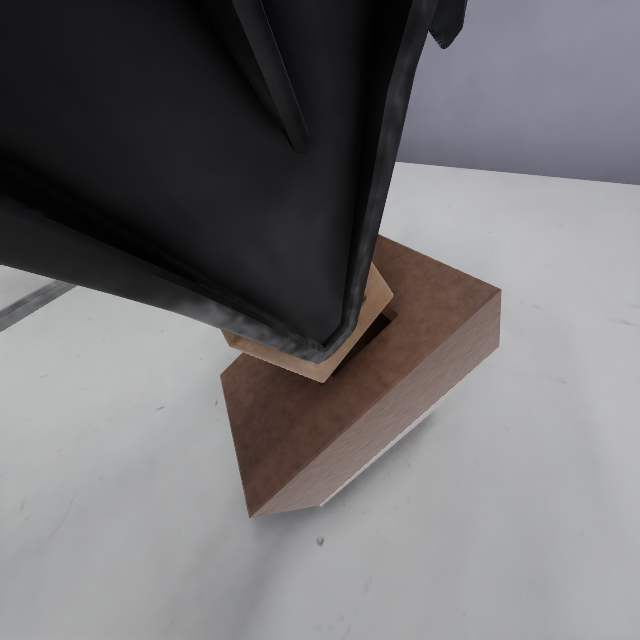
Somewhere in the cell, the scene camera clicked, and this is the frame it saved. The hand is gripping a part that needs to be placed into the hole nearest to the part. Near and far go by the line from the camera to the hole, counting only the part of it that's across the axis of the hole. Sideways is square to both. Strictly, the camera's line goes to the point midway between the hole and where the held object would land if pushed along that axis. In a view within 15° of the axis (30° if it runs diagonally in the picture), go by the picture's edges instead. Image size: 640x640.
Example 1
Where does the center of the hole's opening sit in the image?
[333, 322]

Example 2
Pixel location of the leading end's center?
[326, 314]

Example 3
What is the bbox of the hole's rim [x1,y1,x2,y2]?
[285, 271, 399, 387]

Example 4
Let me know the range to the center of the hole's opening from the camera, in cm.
8.0 cm

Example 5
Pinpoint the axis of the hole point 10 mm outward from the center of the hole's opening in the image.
[317, 307]

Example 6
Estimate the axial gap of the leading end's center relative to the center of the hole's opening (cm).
0.88 cm

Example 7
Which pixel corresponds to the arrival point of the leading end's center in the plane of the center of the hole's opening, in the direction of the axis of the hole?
[339, 327]

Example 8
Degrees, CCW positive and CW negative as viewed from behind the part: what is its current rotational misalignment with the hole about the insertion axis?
7.2°

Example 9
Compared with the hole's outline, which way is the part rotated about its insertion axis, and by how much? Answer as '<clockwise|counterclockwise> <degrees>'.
counterclockwise 7.2

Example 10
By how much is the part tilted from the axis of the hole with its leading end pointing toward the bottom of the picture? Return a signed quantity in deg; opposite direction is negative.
-3.1

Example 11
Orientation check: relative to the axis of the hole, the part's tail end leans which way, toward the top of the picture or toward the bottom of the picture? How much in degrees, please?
Down, 3.1°

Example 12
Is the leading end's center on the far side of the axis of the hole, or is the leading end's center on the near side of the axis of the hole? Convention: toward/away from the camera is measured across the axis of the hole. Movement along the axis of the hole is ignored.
Near side

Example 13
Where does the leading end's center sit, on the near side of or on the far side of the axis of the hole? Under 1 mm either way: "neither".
Near side
